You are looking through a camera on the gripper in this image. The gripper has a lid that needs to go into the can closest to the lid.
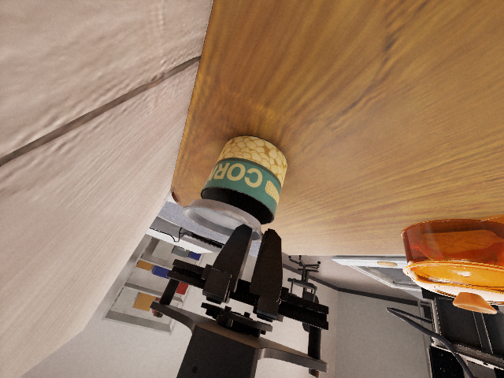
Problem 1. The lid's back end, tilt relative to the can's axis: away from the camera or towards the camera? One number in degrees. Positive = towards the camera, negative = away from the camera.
-1
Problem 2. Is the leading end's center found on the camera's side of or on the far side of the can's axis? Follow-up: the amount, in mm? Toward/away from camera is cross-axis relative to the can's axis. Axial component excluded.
Hard to tell from this view: probably between 7.0 mm to the camera's side and 3.0 mm to the far side. A closer look or another angle would help.
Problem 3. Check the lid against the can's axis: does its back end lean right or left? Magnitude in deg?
right, 1°
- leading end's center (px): x=226, y=216
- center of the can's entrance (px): x=236, y=208
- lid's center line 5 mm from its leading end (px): x=224, y=222
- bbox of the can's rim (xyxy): [202, 187, 272, 224]
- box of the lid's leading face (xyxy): [191, 198, 261, 230]
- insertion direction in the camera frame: [0.29, -0.83, 0.48]
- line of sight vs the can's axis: 69°
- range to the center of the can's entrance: 14.7 cm
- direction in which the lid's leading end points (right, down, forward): [0.28, -0.84, 0.46]
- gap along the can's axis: 10.0 mm
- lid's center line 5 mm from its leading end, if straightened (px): x=224, y=222
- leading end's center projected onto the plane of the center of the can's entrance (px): x=230, y=205
